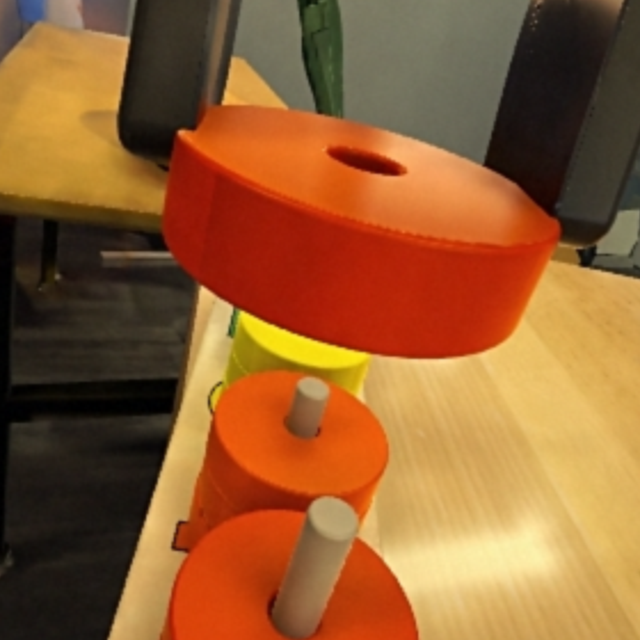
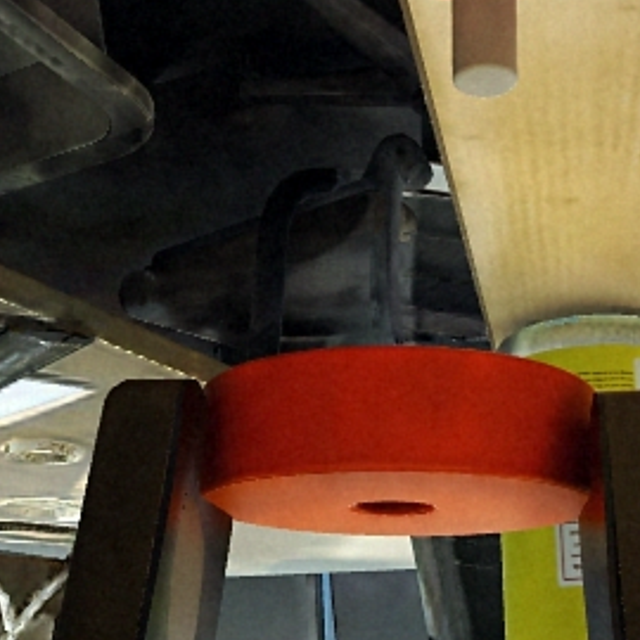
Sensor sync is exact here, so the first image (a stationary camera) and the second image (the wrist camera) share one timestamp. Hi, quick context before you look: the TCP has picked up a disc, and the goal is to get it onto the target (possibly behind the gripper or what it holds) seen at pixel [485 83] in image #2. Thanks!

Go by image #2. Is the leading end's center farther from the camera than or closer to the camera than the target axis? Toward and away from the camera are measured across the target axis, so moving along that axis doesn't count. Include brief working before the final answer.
Image #2: leading end at (399, 400), target at (485, 83)
Image #1: leading end at (341, 256), target at (334, 515)
Let g be the gap along the axis, d the offset away from image #2's camera, and s the offset to the right in image #2
s ≈ -8.6 mm
In image #2 it looks 28.7 mm out along the axis: 0.88 g + 0.48 d + 0.02 s = 28.7
In image #1 it looks 23.6 mm out along the axis: 0.7 g - 0.68 d + 0.21 s = 23.6
Solving: g = 34.1 mm, d = -2.3 mm
=> Closer

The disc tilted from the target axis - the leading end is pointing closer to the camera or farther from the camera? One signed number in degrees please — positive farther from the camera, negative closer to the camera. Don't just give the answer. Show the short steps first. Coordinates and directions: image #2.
If it were straight, the disc would be seen about 76° from end-on
It's seen about 76° from end-on
Its back end leans 76 - 76 = 0°
=> 0
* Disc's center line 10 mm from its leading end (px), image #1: (369, 163)
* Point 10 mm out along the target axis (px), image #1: (356, 458)
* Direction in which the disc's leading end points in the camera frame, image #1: [-0.23, 0.86, 0.46]
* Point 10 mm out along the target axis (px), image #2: (487, 173)
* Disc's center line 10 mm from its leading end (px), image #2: (398, 506)
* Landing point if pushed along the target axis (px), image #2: (401, 74)
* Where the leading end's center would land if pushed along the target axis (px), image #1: (270, 488)
